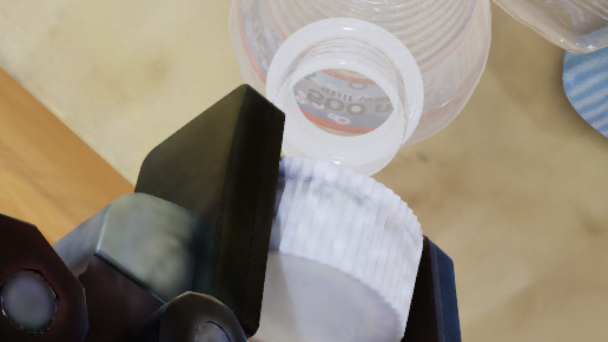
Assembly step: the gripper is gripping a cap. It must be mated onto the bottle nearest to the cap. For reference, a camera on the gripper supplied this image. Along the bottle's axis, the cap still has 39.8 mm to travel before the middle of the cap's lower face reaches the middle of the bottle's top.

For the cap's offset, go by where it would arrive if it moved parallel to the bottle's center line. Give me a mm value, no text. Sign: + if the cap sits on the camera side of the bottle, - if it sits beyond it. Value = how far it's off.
3.4

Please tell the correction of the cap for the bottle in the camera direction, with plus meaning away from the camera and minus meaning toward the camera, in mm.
+3.4 mm

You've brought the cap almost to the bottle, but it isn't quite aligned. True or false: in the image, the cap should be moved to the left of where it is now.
True

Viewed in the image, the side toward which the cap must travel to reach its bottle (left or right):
Left

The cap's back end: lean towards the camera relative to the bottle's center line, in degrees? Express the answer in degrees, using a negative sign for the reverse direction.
-26

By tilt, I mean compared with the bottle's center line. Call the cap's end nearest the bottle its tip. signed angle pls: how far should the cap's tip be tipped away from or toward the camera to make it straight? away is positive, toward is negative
+26°

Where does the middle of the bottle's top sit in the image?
[337, 123]

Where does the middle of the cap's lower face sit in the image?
[319, 220]

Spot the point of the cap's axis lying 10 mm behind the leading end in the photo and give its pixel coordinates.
[302, 281]

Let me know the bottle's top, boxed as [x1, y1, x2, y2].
[271, 61, 404, 182]

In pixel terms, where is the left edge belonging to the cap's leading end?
[217, 193]

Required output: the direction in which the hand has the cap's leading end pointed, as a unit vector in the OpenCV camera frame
[0.21, -0.73, 0.65]

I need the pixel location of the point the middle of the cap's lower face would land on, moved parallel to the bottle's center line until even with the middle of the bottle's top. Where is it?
[345, 108]
